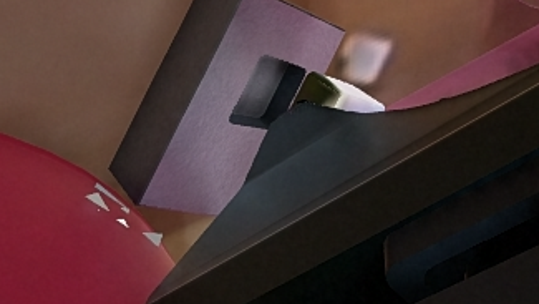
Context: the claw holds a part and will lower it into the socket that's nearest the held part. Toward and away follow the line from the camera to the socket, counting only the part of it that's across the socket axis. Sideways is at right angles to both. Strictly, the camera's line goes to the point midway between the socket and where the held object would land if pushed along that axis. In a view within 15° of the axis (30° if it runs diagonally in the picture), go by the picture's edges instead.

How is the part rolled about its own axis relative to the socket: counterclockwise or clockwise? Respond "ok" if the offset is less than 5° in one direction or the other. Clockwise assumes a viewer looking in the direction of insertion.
ok

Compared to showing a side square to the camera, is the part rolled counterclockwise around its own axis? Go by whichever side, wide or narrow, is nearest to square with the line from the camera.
Yes

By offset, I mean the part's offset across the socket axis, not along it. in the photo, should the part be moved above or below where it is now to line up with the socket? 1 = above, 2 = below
2

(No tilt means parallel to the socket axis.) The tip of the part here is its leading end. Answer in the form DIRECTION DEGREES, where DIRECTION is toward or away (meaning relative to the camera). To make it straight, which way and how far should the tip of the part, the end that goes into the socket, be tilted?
toward 4

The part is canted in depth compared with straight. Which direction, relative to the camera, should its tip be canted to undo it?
Toward the camera
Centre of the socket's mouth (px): (268, 95)
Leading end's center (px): (316, 113)
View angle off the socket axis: 44°
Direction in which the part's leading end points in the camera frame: [-0.57, -0.27, 0.78]

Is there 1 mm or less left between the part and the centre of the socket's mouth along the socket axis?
No
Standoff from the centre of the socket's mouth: 19.6 mm
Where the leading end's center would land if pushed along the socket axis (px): (277, 85)
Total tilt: 4°
